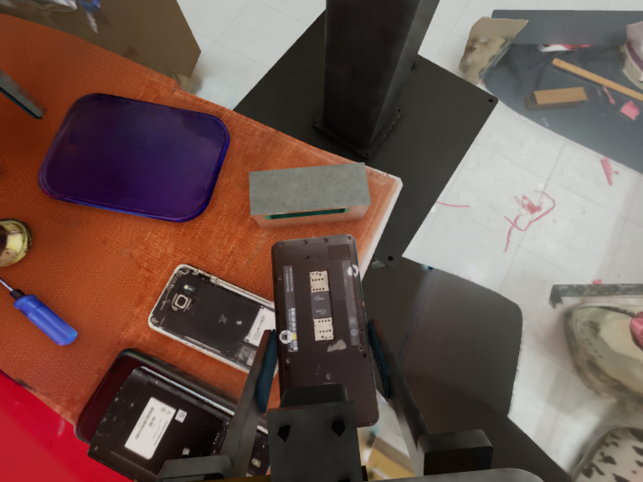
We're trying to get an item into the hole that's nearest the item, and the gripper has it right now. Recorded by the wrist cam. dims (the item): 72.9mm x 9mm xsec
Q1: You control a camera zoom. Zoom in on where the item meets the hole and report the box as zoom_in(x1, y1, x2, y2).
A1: zoom_in(180, 130, 450, 400)
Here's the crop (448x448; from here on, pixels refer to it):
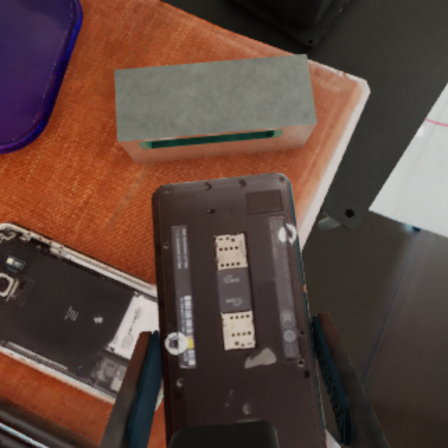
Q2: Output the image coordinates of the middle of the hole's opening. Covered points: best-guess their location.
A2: (211, 139)
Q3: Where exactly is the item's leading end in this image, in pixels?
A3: (220, 179)
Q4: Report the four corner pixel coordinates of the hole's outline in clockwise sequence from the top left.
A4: (145, 142), (275, 130), (273, 137), (149, 148)
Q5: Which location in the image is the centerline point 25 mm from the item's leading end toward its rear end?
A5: (224, 226)
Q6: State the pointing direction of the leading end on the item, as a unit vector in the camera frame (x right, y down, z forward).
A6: [-0.11, -0.97, 0.21]
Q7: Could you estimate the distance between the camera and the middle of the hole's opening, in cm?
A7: 23.6 cm
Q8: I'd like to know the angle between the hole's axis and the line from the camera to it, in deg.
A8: 71
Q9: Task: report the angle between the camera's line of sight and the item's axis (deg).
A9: 77
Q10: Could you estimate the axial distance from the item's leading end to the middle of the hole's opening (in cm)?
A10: 3.1
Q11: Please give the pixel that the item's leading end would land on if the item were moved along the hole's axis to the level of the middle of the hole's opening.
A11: (214, 125)
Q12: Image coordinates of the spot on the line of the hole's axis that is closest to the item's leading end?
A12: (215, 189)
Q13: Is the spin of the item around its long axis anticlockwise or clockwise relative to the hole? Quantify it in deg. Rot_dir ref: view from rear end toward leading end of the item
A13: 2 degrees anticlockwise
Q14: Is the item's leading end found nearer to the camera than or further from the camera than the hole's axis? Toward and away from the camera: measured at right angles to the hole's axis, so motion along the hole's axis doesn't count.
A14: nearer
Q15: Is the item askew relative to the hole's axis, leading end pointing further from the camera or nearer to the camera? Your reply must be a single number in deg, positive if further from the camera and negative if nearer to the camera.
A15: 0
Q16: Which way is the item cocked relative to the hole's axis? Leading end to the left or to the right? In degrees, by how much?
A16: 0 degrees
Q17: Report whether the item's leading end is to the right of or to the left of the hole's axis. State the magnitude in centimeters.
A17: 0.3 cm right
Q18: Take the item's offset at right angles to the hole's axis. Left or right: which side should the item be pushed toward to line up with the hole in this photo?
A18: left
